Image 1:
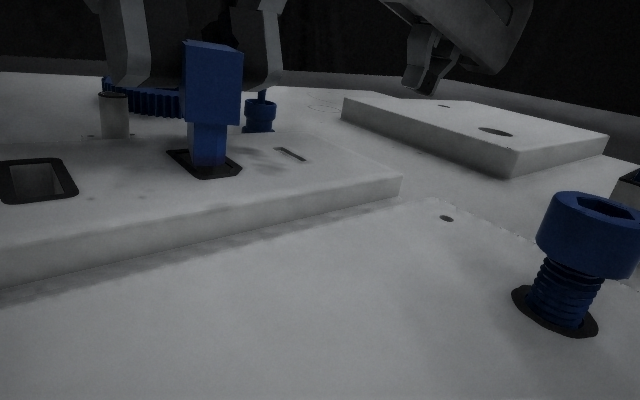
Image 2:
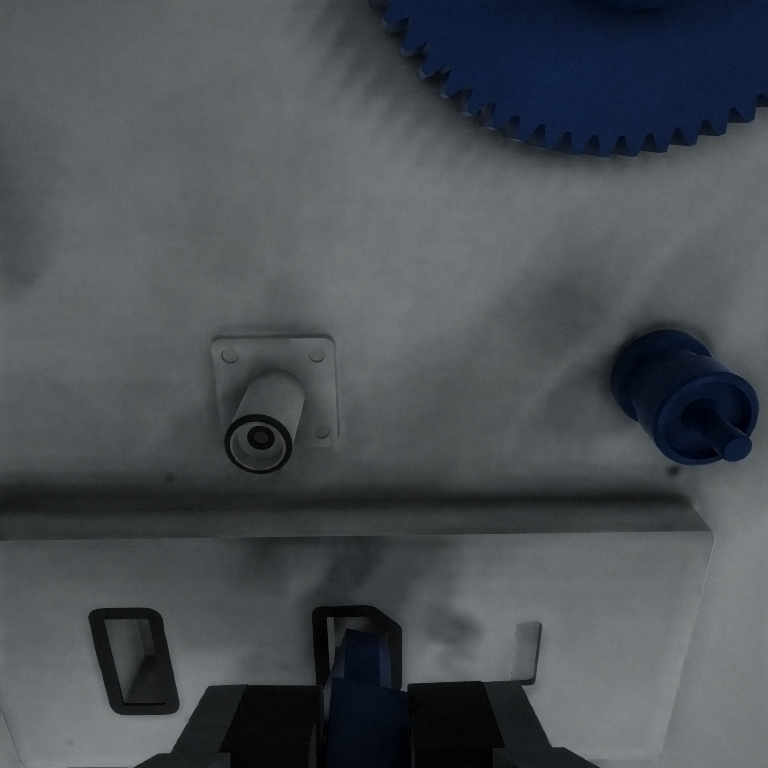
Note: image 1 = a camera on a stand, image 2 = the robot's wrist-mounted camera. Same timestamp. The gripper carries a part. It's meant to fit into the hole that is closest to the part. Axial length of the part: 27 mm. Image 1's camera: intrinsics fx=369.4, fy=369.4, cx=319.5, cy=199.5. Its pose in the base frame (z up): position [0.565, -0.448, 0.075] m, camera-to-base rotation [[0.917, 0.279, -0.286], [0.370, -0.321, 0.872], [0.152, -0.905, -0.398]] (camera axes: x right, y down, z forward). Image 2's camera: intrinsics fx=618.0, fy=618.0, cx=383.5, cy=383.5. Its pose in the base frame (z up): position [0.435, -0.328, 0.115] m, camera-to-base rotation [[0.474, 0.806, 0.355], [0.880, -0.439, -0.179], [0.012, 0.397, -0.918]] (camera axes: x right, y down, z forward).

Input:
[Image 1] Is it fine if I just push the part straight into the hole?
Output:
No. Move the part 0.5 mm further from the camera. Then slide it straight in.
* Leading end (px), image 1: (205, 154)
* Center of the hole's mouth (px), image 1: (206, 161)
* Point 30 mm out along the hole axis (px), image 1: (209, 40)
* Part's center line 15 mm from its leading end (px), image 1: (207, 96)
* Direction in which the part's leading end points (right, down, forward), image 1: [-0.16, 0.90, 0.40]
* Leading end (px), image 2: (355, 672)
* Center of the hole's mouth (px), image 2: (358, 659)
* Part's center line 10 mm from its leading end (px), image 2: (353, 729)
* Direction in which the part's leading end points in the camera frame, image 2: [-0.01, -0.40, 0.91]
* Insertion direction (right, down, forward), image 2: [-0.01, -0.40, 0.92]
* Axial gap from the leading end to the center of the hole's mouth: 2.2 mm
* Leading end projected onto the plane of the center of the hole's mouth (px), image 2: (355, 661)
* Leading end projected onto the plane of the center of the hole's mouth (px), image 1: (205, 162)
